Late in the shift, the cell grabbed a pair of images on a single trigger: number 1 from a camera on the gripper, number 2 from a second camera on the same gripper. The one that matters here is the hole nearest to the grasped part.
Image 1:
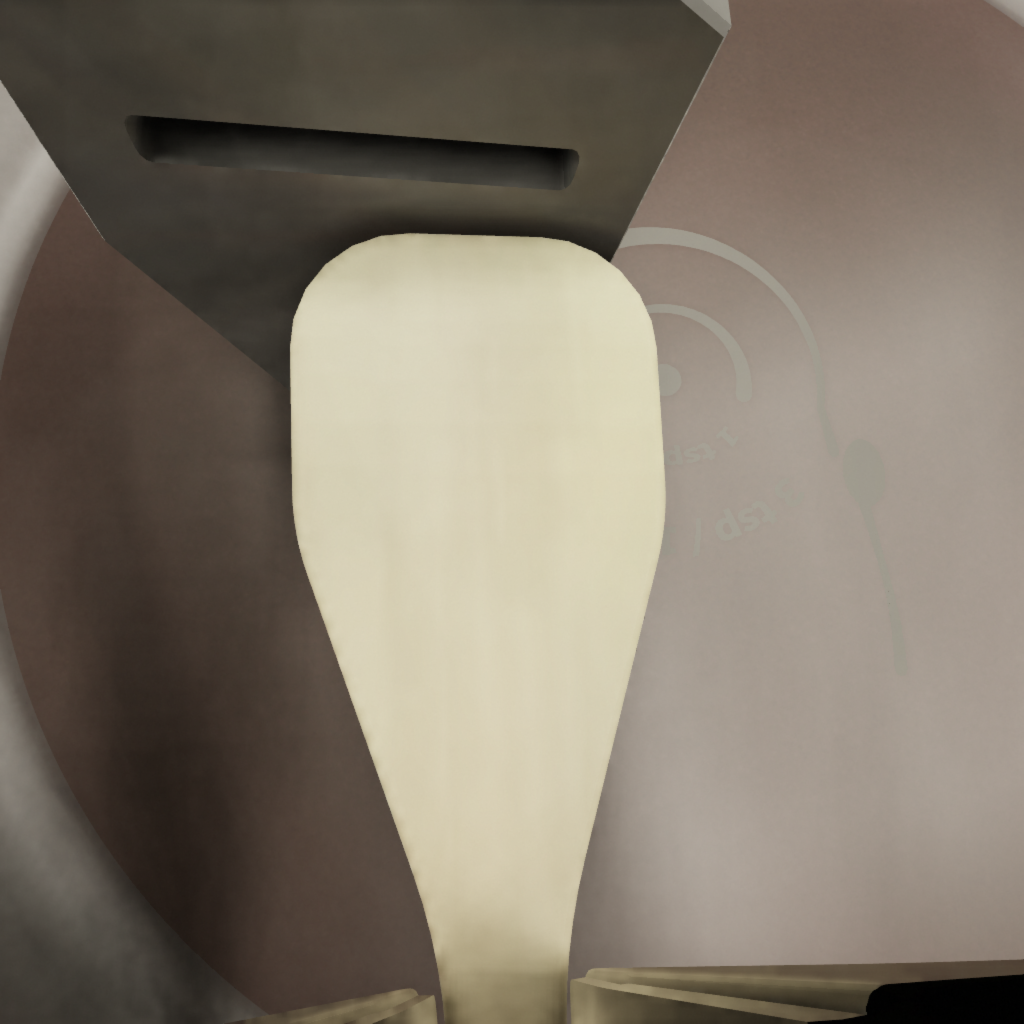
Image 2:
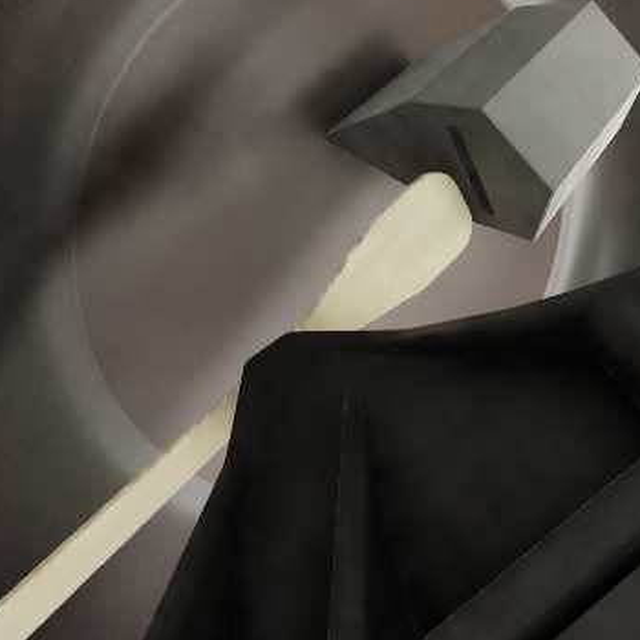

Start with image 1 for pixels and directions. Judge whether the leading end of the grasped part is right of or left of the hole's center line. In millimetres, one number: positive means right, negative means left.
8

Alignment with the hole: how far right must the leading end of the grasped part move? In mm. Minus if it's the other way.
-8

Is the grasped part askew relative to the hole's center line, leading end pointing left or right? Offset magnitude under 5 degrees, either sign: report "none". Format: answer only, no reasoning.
none

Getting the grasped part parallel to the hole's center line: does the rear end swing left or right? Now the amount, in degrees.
left, 1.1 degrees

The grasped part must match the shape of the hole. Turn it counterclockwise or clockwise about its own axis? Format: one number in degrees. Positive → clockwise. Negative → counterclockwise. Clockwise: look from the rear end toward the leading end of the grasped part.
0.6

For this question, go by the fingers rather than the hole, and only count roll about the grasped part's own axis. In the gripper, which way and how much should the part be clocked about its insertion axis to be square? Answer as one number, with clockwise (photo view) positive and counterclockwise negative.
-5.6°

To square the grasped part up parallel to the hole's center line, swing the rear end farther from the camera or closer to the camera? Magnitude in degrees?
closer, 7.6 degrees

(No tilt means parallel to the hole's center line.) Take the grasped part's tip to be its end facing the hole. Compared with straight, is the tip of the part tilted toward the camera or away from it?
The tip is tilted 7.6° toward the camera.

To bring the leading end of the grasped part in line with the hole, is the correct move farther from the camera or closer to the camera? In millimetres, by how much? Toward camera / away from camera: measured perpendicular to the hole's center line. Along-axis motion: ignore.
closer, 6 mm

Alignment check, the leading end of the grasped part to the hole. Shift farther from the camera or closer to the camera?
closer
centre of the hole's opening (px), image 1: [363, 155]
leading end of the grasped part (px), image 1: [475, 238]
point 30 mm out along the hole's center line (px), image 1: [359, 583]
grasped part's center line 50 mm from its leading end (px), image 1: [501, 904]
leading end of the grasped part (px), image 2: [461, 197]
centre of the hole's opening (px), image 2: [471, 172]
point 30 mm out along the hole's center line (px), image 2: [394, 255]
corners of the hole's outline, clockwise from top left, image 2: [445, 124], [457, 126], [495, 216], [483, 212]
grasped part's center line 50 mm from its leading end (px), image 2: [317, 332]
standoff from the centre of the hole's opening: 2 mm
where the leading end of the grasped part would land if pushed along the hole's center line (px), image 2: [466, 191]
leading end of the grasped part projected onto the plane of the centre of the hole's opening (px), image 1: [474, 214]

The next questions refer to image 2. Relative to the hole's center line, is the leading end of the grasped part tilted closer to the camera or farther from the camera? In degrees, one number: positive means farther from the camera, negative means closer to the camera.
-6.6

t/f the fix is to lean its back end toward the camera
true
